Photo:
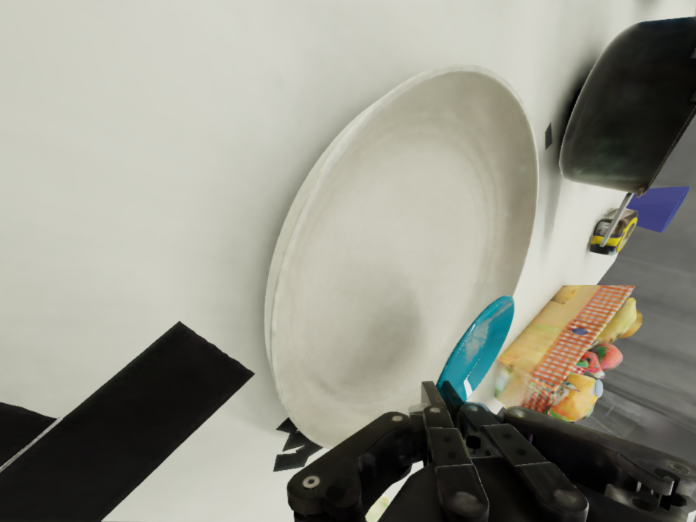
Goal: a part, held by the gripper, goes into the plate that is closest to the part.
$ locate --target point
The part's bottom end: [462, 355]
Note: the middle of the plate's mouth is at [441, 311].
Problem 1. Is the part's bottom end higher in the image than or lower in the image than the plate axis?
lower
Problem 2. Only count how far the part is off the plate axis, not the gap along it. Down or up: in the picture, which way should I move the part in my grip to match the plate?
up
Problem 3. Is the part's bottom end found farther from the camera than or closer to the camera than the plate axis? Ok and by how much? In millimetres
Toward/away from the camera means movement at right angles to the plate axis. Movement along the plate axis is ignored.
farther, 11.6 mm
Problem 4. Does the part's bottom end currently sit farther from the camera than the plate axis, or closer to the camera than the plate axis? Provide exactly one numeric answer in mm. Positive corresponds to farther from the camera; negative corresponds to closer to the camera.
11.6
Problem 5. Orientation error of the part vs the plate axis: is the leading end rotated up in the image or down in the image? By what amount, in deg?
up, 1 degree
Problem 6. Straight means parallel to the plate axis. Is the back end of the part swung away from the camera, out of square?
Yes
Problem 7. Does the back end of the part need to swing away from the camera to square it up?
No
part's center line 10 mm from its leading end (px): [474, 362]
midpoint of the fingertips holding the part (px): [434, 395]
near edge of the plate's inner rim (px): [301, 224]
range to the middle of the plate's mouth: 20.5 cm
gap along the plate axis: 25.8 mm
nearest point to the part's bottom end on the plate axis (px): [471, 326]
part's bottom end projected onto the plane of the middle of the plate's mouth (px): [434, 339]
